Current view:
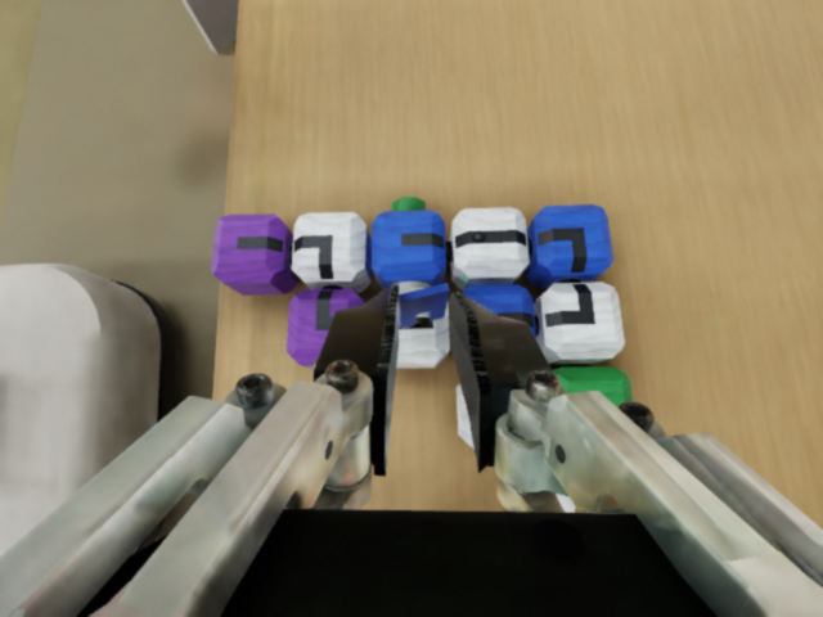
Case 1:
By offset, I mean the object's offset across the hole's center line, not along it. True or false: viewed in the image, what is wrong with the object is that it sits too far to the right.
True
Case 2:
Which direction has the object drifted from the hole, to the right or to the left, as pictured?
It has drifted to the right.
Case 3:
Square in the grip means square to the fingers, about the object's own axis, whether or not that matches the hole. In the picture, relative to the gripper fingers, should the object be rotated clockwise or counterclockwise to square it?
It should be rotated clockwise.
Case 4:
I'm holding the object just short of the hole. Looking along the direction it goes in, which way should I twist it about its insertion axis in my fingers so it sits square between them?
Clockwise
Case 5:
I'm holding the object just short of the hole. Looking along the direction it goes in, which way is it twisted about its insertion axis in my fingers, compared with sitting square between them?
Counterclockwise
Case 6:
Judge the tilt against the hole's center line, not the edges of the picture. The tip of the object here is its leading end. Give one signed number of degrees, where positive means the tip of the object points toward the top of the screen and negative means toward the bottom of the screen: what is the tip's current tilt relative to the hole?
-13
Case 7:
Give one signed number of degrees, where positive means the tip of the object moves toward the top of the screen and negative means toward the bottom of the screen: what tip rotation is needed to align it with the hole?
13
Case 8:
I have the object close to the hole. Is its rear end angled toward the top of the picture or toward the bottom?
Top
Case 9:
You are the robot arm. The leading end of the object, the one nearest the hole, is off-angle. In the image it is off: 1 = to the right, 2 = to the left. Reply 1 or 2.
2
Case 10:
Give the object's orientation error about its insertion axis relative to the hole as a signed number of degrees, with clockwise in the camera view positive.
-16°
